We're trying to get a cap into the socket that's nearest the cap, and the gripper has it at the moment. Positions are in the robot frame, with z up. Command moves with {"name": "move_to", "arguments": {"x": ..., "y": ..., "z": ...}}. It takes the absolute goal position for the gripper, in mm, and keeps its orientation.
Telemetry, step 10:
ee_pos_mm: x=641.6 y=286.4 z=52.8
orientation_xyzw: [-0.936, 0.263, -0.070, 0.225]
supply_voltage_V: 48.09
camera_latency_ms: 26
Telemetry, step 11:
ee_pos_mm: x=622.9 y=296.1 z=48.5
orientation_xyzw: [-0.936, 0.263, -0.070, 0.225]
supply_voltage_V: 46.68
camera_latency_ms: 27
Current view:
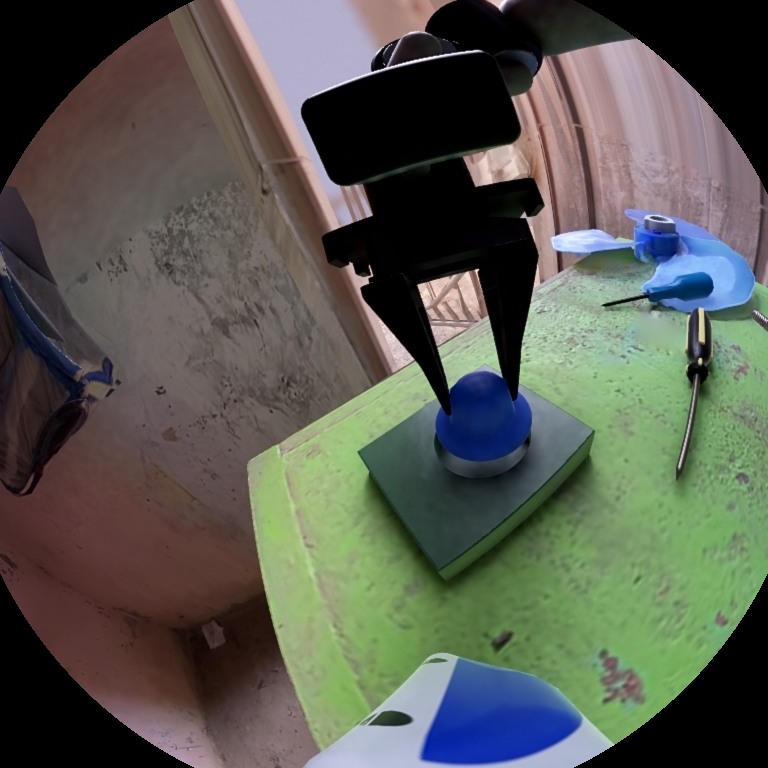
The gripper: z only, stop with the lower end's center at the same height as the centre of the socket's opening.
{"name": "move_to", "arguments": {"x": 622.9, "y": 296.1, "z": 35.7}}
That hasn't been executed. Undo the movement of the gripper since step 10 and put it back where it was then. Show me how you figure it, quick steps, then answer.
Now at x=622.9 y=296.1 z=48.5
Move by x=18.7 y=-9.7 z=4.3
x: 622.9 + 18.7 = 641.6
y: 296.1 - 9.7 = 286.4
z: 48.5 + 4.3 = 52.8
Final answer: {"name": "move_to", "arguments": {"x": 641.6, "y": 286.4, "z": 52.8}}
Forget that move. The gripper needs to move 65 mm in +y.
{"name": "move_to", "arguments": {"x": 622.9, "y": 361.1, "z": 48.5}}
